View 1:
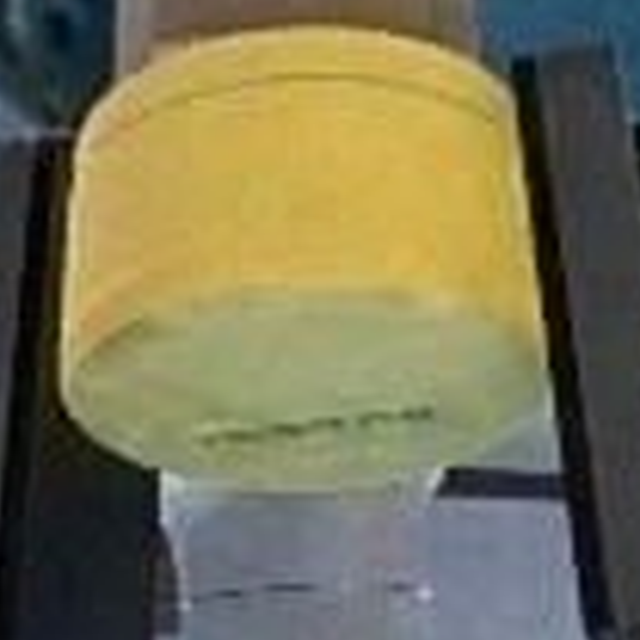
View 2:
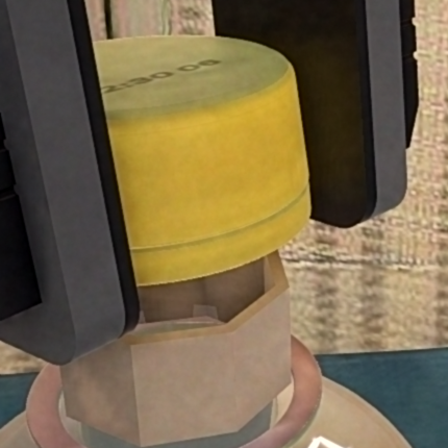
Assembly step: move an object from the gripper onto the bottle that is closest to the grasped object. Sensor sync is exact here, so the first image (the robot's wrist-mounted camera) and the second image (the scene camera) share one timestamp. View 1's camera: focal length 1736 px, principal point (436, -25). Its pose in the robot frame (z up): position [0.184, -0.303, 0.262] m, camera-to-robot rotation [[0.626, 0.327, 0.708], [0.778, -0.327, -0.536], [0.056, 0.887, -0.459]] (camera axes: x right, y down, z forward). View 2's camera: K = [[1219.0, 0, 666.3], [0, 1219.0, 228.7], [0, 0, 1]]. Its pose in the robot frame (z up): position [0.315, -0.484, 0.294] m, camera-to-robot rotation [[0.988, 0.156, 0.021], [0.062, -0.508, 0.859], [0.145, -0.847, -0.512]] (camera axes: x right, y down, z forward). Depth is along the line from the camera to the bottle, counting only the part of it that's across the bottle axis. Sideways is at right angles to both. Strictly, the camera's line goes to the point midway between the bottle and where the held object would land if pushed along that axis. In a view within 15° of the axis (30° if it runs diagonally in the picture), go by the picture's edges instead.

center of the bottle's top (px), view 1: (298, 97)
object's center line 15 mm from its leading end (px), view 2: (143, 90)
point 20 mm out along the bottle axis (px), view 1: (304, 388)
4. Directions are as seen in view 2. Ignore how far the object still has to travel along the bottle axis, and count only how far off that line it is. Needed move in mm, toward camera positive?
1.9 mm
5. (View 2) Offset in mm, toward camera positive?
-1.9 mm
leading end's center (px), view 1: (308, 158)
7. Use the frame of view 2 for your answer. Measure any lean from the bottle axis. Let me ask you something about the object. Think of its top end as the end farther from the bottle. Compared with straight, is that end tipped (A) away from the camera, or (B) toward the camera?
A
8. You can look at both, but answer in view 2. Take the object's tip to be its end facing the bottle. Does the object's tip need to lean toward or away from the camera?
It needs to lean away from the camera.
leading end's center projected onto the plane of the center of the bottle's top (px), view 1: (307, 86)
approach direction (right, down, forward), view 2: [-0.14, 0.85, 0.51]
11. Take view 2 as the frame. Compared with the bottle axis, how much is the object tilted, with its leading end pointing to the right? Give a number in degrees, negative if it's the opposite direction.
4.2
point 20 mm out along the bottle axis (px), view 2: (158, 109)
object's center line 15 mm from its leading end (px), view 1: (313, 368)
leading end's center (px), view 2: (165, 225)
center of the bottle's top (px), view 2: (171, 275)
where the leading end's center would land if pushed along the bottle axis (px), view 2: (168, 265)
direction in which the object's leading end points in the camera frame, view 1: [-0.06, -0.79, 0.61]
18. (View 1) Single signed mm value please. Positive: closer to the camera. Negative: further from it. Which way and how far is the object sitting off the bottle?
1.8
